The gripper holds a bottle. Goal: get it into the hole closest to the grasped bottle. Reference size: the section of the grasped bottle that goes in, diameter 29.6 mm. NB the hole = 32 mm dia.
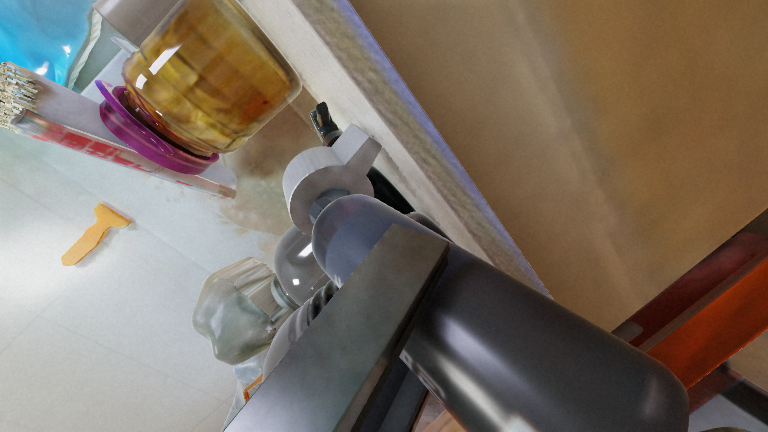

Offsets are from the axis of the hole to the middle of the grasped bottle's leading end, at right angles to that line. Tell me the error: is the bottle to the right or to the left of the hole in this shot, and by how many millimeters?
To the left, 8.9 millimeters

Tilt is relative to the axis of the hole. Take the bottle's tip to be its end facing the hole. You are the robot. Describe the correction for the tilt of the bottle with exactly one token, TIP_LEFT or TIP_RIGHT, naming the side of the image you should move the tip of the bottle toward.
TIP_RIGHT

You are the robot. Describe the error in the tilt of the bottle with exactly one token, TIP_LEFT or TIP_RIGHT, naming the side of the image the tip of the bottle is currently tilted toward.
TIP_LEFT

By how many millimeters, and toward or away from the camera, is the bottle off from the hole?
13.3 mm toward the camera.

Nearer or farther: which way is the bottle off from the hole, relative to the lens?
Nearer

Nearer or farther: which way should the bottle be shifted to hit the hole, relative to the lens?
Farther
